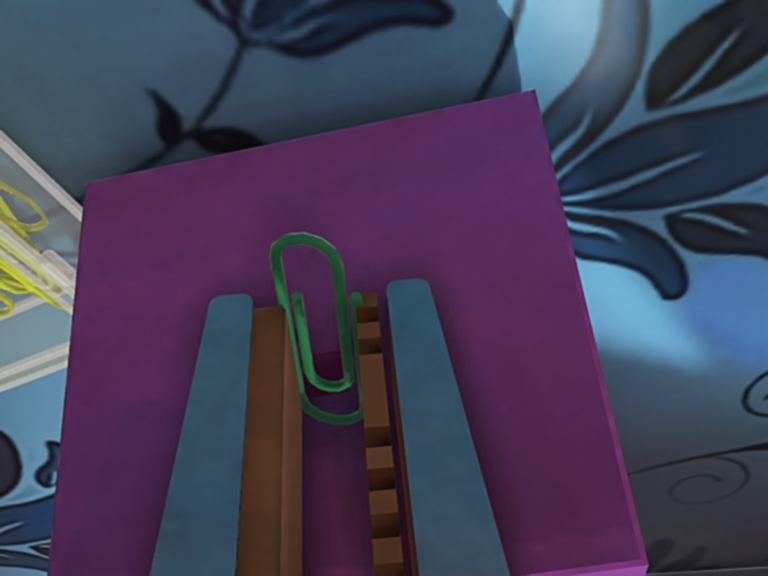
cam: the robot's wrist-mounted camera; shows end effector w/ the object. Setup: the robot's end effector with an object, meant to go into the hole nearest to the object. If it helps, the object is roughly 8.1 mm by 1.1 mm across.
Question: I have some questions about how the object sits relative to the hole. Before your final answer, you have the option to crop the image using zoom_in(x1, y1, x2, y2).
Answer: zoom_in(180, 210, 520, 550)
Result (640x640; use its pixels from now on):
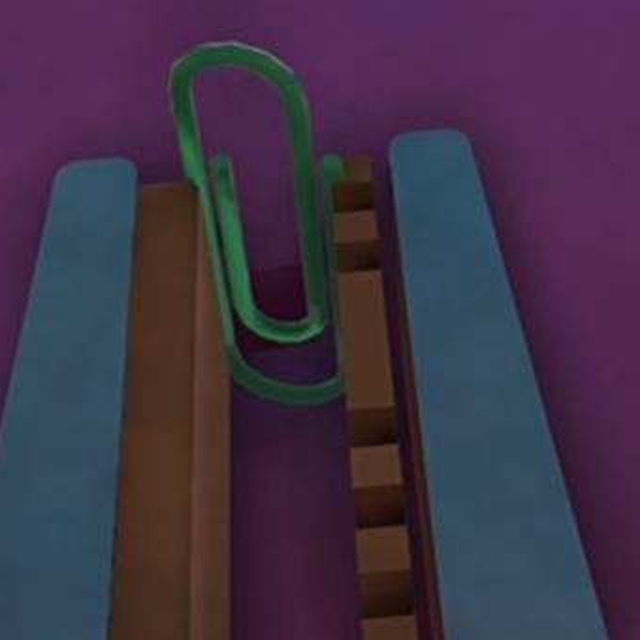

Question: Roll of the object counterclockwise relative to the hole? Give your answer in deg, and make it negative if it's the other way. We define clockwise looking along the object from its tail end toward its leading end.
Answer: -14.3

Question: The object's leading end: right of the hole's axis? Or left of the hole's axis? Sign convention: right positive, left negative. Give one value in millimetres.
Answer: +4.8

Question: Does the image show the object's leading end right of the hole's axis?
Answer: Yes

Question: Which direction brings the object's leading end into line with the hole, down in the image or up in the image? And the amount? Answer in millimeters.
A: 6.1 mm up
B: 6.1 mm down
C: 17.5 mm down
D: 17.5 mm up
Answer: A

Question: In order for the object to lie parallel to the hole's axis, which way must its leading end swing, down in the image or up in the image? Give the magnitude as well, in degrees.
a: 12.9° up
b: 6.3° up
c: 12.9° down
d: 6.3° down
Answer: a

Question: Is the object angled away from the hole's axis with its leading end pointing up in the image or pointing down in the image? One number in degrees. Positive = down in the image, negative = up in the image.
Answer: +12.9

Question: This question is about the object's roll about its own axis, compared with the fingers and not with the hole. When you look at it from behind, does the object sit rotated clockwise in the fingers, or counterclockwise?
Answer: clockwise

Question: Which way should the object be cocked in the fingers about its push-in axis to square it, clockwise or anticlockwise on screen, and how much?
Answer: anticlockwise, 14.9°
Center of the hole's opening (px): (224,316)
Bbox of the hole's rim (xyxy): [127, 260, 325, 373]
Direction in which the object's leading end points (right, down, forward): [0.03, 0.66, 0.75]
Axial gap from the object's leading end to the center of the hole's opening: 1.1 mm
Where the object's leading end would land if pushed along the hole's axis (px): (297,406)
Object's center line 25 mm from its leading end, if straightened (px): (156,217)
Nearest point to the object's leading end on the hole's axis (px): (219,309)
